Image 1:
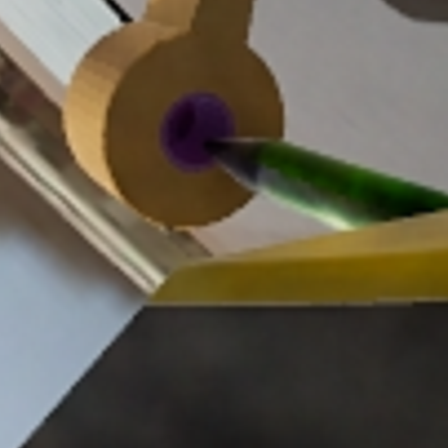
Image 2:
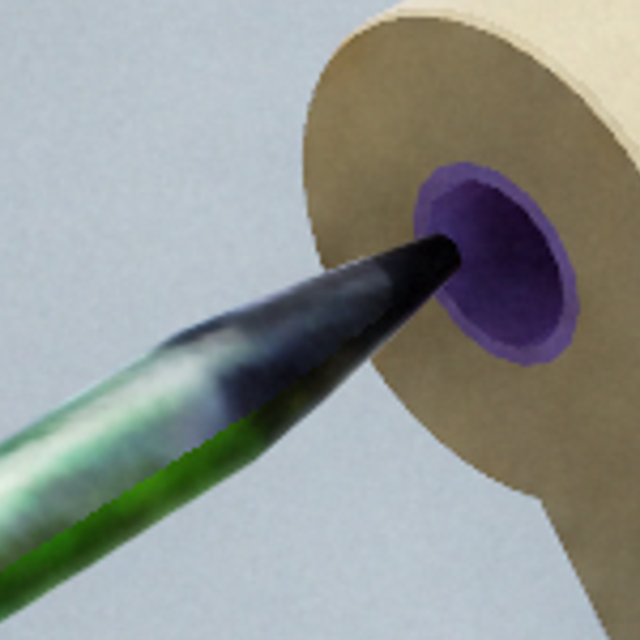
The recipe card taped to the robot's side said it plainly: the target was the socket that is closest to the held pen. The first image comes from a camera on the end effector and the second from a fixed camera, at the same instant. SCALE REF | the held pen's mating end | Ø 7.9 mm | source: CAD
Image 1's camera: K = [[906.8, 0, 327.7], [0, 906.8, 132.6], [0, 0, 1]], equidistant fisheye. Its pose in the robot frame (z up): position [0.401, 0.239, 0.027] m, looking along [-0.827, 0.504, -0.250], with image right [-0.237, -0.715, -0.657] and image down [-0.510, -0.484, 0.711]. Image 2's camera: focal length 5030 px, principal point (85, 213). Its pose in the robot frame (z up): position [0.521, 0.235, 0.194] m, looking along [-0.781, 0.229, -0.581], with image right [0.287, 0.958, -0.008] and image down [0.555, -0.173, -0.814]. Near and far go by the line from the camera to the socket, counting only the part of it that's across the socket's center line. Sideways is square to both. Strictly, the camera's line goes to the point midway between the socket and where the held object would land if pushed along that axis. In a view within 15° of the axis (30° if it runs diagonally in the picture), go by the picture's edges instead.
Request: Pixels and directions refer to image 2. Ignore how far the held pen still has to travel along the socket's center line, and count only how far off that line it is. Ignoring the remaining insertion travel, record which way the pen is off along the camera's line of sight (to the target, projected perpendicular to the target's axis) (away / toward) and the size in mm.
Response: Away, 1.6 mm
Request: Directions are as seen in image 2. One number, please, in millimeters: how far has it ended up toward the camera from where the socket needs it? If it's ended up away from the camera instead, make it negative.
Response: -1.6 mm
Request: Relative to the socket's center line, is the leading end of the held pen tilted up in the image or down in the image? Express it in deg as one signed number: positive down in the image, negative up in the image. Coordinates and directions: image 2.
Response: -1
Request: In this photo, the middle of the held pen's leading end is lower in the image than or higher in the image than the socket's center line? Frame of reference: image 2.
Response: higher
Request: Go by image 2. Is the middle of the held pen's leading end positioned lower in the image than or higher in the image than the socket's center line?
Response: higher
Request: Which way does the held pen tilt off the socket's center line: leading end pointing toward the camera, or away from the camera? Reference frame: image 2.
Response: toward
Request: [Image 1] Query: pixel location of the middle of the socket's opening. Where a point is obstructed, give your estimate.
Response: (197, 132)
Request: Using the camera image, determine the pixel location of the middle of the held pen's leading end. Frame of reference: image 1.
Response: (207, 145)
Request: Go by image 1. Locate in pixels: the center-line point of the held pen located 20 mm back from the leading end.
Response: (271, 168)
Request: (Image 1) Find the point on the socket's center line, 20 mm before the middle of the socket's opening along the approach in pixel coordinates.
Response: (250, 158)
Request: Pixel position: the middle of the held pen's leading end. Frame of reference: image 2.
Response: (457, 245)
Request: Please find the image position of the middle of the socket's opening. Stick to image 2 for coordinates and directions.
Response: (494, 264)
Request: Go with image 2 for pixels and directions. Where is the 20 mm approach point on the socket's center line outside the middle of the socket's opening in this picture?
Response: (276, 397)
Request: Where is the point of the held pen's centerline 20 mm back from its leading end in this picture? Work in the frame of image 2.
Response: (227, 390)
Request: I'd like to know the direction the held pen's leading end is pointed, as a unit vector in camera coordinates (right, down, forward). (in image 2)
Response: [0.76, -0.45, 0.48]
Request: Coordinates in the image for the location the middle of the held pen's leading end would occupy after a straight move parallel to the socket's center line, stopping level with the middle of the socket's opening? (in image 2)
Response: (463, 241)
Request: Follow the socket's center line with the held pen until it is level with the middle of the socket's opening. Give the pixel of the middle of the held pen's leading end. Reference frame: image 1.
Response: (206, 144)
